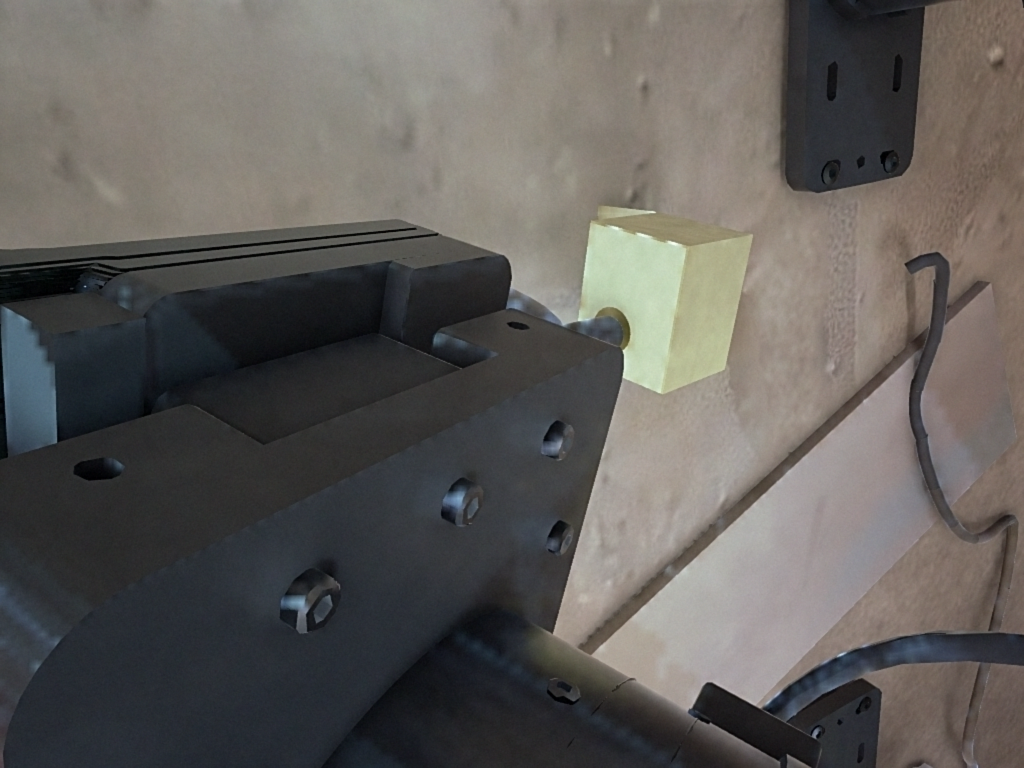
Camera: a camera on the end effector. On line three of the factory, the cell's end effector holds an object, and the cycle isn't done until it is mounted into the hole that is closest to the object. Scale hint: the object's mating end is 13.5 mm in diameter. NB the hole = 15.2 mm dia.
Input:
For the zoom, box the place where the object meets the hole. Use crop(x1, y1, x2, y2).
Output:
crop(550, 280, 650, 380)
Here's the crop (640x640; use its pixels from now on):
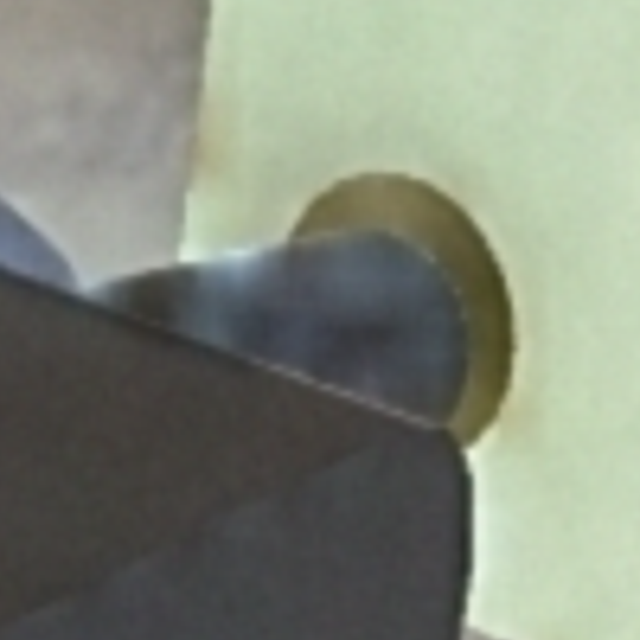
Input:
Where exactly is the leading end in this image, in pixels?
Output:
[374, 341]
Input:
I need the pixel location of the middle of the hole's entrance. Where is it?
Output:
[393, 321]
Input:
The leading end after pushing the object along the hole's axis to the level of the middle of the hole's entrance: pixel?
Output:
[392, 336]
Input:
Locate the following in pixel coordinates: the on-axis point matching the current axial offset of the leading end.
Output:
[374, 326]
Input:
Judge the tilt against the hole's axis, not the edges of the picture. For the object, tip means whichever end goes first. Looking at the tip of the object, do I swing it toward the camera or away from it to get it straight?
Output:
Toward
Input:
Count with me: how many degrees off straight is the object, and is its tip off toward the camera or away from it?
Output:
9 degrees, away from the camera.
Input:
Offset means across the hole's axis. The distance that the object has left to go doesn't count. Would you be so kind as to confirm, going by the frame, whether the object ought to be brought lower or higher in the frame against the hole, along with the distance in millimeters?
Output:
Higher, 0.7 mm
